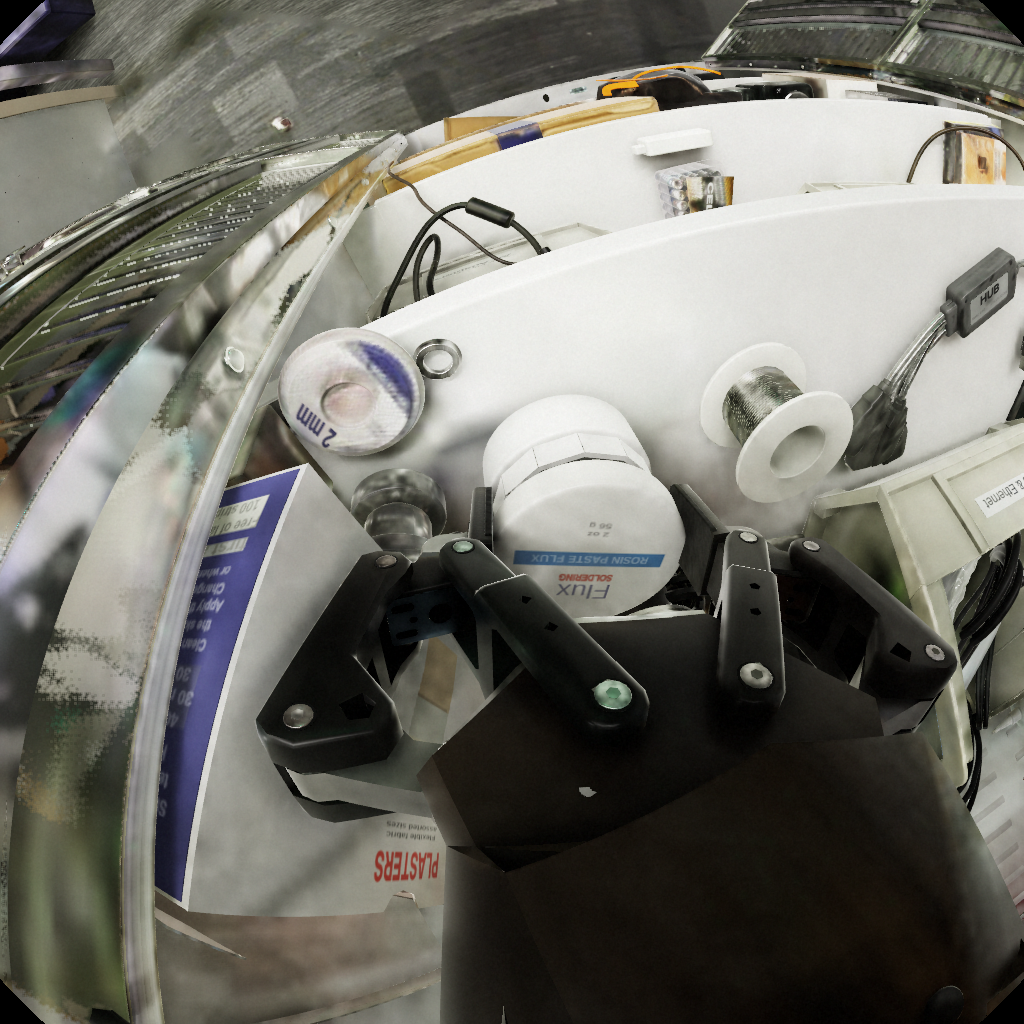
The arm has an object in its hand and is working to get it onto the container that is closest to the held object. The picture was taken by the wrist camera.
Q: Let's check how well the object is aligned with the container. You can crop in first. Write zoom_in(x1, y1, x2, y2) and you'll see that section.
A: zoom_in(520, 410, 820, 710)
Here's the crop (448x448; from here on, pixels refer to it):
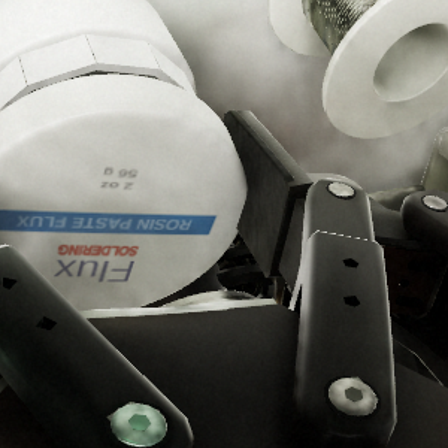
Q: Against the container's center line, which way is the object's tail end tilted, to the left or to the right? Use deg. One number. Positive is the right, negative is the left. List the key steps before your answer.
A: Leading end at (96, 188)
10 mm back along its center line: (103, 220)
If it were straight, that would be at (107, 223)
The difference has a component of 3.2 px to the left
At about 4.65 px/mm, that's 3.2 / 4.65 = 0.7 mm
Its tail end leans asin(0.7 / 10) = 4° that way, so its leading end points to the right
Answer: -4
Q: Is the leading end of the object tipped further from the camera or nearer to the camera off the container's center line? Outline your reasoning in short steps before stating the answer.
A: Leading end at (96, 188)
10 mm back along its center line: (103, 220)
If it were straight, that would be at (107, 223)
The difference has a component of 3.9 px nearer to the camera
At about 2.58 px/mm, that's 3.9 / 2.58 = 1.5 mm
Its tail end leans asin(1.5 / 10) = 9° that way, so its leading end points further from the camera
Answer: further
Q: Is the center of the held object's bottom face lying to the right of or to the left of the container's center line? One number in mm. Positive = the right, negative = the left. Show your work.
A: Leading end at (96, 188), container at (87, 156)
Gap along the axis ≈ 9.5 mm
Pushed straight on, it lands at (86, 157)
Its miss has a component of 1.2 px to the left
Scale that way ≈ 4.3 px/mm
Offset = 1.2 / 4.3 = 0.3 mm
Answer: -0.3
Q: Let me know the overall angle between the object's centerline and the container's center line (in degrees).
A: 10
